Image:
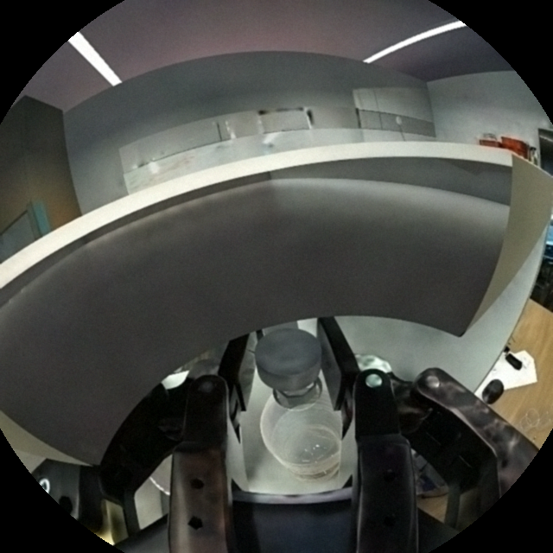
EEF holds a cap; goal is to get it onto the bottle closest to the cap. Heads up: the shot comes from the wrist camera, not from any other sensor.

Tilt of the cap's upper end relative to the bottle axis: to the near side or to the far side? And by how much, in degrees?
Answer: 1° to the far side

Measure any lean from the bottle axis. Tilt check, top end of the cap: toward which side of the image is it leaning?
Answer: Right

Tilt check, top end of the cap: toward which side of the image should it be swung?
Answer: Left

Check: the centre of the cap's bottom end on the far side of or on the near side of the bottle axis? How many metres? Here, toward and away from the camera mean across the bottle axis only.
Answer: 0.0051 m to the near side

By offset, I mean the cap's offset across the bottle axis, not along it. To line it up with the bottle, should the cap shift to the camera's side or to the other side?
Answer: the other side

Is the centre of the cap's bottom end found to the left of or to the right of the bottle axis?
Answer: Left
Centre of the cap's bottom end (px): [288, 366]
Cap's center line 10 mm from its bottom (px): [287, 350]
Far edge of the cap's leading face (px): [283, 345]
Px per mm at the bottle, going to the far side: 1.5
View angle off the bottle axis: 35°
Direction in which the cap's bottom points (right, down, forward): [0.08, 0.90, 0.44]
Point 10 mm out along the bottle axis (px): [292, 369]
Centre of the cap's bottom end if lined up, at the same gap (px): [290, 357]
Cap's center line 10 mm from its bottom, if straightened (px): [285, 351]
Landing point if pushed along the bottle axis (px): [294, 389]
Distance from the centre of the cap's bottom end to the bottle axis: 0.0053 m
